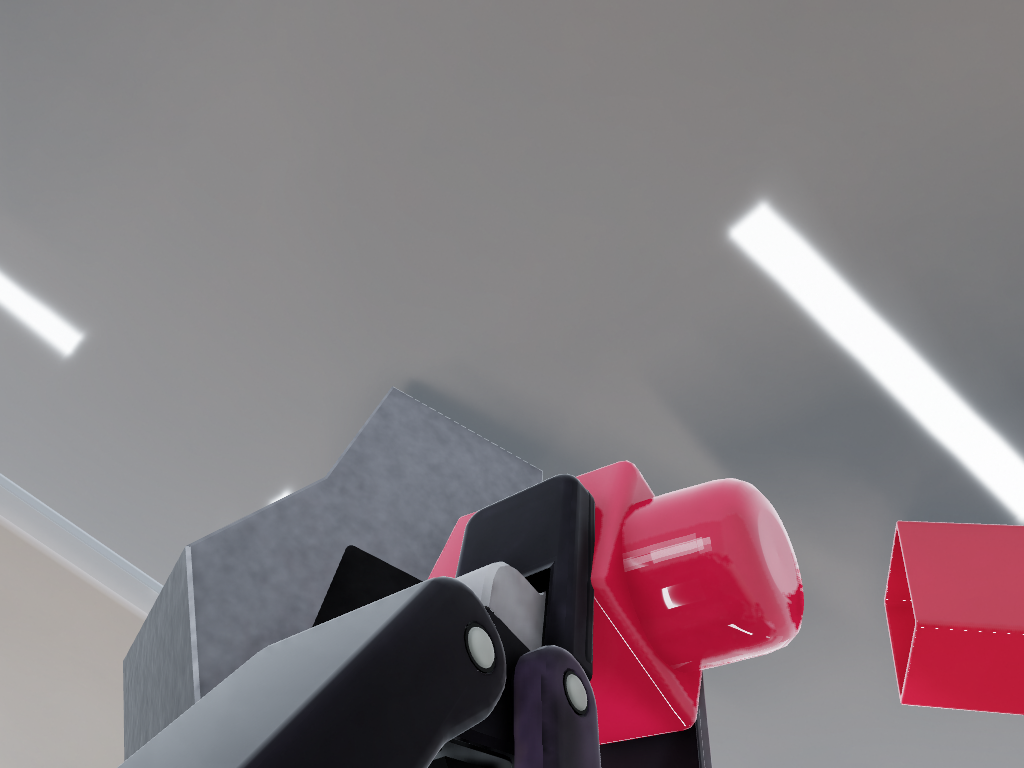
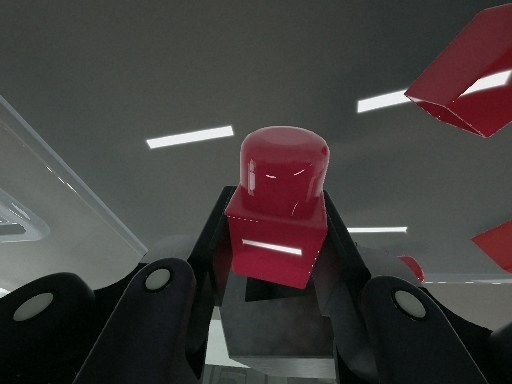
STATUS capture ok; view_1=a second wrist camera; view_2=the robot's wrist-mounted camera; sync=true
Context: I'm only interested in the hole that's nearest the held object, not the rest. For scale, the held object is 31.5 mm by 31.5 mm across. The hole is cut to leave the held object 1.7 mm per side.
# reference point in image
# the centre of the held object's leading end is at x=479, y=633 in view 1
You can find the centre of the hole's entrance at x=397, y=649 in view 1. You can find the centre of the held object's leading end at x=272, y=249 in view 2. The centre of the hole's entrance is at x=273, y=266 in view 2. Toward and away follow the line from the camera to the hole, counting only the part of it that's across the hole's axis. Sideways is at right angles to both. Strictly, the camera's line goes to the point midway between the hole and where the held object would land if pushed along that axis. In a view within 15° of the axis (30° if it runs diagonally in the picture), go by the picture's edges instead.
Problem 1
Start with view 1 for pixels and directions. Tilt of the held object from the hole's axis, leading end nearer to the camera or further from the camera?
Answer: nearer
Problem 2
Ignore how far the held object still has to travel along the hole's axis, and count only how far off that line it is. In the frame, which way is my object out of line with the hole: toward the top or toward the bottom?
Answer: bottom
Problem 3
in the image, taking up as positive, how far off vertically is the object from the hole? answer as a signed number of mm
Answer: -8.5 mm
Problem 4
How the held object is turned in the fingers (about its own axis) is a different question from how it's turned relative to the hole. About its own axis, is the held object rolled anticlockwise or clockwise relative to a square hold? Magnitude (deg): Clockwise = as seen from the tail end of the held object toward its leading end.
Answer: 8 degrees clockwise
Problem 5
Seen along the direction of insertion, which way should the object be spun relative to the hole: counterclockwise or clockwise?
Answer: It should be spun counterclockwise.
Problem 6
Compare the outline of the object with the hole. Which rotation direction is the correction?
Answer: Counterclockwise
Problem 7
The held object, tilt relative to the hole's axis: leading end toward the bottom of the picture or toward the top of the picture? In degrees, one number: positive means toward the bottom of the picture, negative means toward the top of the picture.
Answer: -22
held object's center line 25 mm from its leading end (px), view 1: x=596, y=602
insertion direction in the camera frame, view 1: [-0.50, 0.61, 0.61]
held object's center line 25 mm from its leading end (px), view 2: x=276, y=213
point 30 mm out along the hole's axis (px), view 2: x=252, y=236
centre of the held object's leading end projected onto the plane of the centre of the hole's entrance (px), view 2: x=286, y=271
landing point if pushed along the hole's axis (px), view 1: x=425, y=682
